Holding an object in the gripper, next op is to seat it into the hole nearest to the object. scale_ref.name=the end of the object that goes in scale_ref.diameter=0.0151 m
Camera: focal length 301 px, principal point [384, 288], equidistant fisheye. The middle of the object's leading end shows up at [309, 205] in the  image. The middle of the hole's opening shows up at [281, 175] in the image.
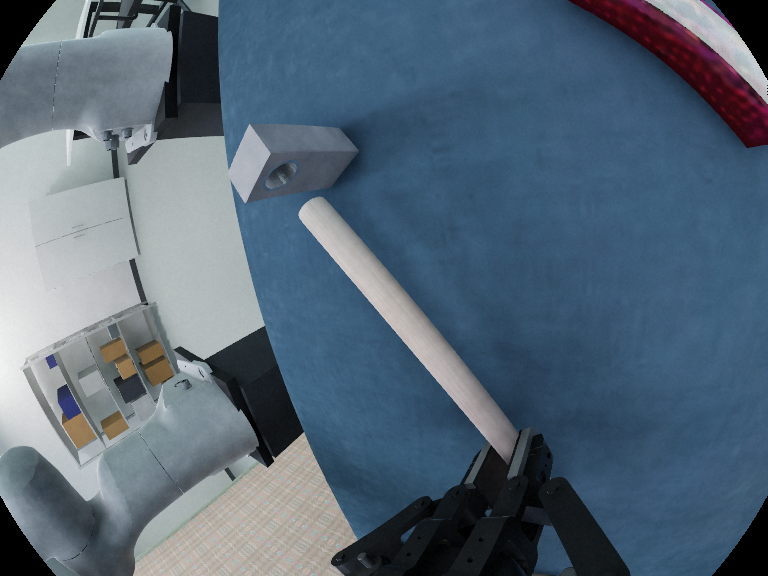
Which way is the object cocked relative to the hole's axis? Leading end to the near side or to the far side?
near side
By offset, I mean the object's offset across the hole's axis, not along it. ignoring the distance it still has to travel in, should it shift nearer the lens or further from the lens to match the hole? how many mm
nearer the lens, 3.1 mm
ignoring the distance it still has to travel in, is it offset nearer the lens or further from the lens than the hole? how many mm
further from the lens, 3.1 mm
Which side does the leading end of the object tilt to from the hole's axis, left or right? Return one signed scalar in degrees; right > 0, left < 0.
-3
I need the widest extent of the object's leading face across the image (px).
30 px
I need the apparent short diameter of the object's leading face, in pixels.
10 px
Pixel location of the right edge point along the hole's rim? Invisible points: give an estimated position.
[296, 165]
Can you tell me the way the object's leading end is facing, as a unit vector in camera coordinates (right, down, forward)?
[-0.64, -0.77, -0.02]
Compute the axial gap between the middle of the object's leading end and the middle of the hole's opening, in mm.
20.0 mm
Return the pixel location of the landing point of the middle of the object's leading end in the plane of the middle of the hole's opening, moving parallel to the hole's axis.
[287, 175]
